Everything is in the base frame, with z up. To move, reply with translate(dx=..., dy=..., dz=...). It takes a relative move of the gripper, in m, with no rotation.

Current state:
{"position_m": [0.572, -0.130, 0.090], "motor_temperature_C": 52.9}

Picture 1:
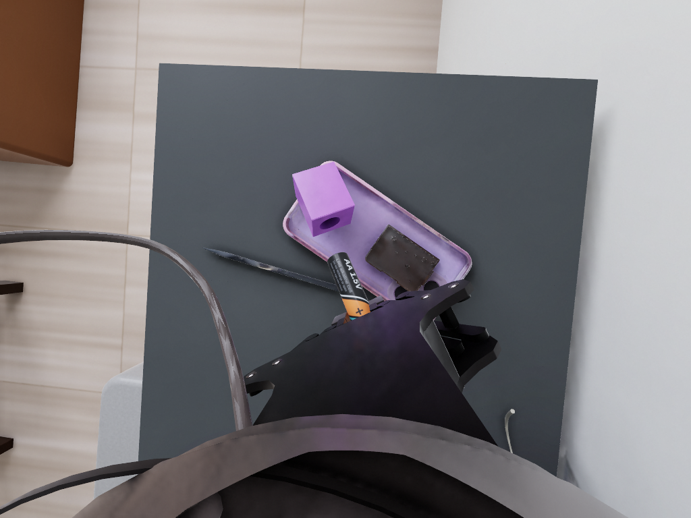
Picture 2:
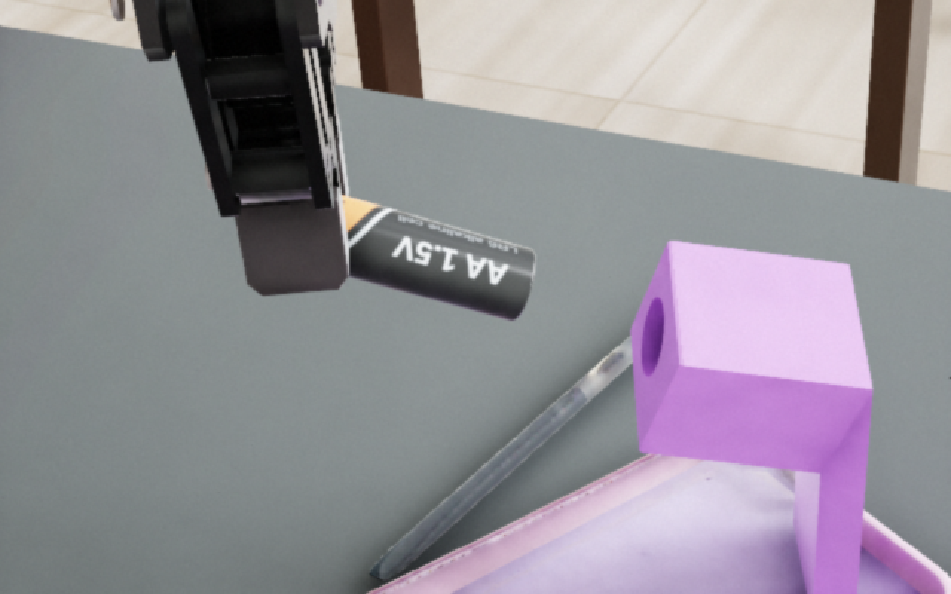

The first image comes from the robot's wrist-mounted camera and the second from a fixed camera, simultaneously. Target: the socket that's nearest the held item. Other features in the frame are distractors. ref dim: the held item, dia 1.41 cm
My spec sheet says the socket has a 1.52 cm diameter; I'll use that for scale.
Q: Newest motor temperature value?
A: 52.9 C
